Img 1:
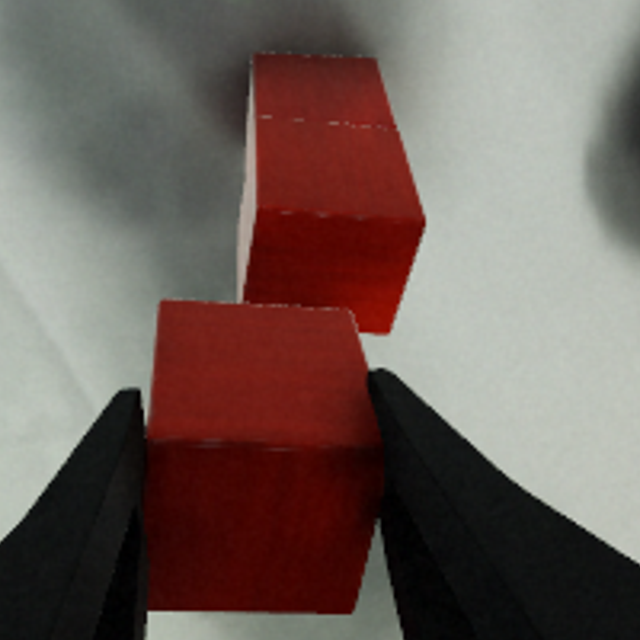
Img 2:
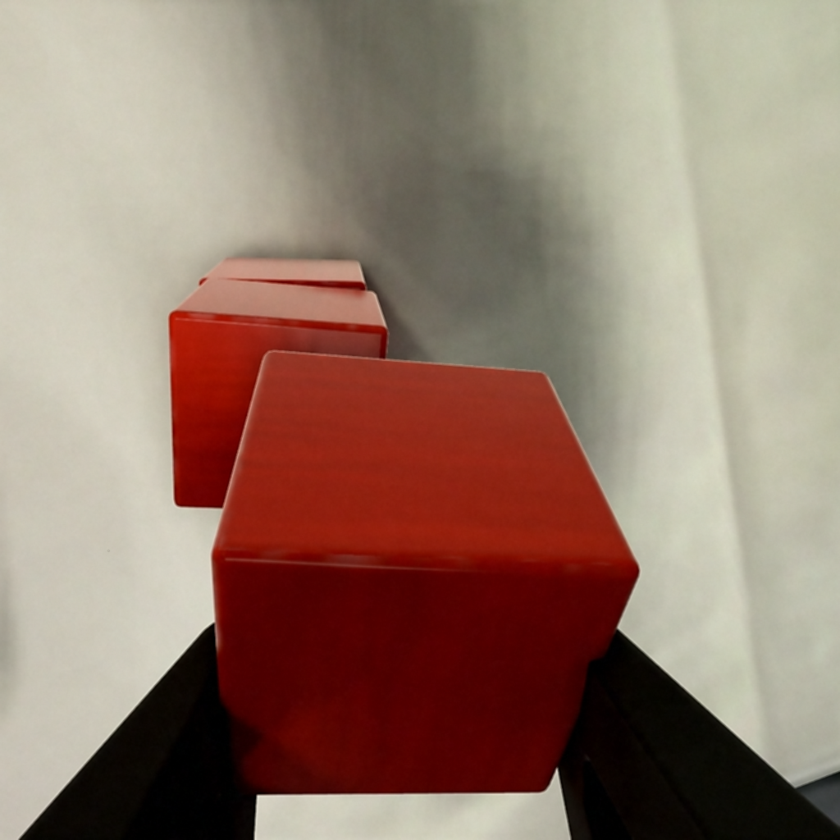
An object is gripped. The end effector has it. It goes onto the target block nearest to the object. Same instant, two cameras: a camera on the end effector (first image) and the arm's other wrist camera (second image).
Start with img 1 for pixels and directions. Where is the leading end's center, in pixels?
[246, 379]
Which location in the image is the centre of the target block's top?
[328, 277]
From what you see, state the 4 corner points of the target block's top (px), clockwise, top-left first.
[256, 206], [430, 221], [390, 339], [237, 327]
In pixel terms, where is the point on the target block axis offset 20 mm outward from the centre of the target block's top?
[339, 360]
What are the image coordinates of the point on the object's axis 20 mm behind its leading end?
[253, 471]
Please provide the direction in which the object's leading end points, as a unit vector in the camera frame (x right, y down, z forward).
[-0.07, -0.41, 0.91]
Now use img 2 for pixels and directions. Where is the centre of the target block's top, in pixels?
[277, 421]
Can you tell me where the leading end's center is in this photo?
[395, 471]
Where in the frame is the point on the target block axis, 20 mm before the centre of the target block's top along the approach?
[265, 479]
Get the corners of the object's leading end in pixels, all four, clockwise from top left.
[263, 345], [549, 368], [496, 568], [263, 559]
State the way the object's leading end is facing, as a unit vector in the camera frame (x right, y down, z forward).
[-0.07, -0.55, 0.83]
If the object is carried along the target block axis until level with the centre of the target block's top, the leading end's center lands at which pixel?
[382, 408]
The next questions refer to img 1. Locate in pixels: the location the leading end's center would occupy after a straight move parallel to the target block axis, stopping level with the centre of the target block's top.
[245, 282]
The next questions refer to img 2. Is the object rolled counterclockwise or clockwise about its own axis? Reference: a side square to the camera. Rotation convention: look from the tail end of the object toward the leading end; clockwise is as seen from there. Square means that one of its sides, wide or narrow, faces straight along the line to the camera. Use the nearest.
clockwise
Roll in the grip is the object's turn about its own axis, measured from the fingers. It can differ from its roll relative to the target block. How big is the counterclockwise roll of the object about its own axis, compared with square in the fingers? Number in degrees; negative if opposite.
-9.4
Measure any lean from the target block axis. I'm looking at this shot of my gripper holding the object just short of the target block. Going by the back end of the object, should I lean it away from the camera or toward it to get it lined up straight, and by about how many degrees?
Toward the camera, 12.2°
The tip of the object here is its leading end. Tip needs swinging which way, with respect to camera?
Away from the camera.
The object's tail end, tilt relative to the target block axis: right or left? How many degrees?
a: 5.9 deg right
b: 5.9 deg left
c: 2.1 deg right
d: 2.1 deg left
d
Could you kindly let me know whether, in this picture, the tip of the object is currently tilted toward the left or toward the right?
The tip is tilted toward the right.
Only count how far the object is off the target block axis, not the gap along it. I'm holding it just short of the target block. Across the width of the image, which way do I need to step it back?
To the left.
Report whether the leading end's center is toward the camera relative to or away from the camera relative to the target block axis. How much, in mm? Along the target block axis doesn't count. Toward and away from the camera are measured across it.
toward, 2.3 mm
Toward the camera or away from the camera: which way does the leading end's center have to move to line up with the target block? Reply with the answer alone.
away
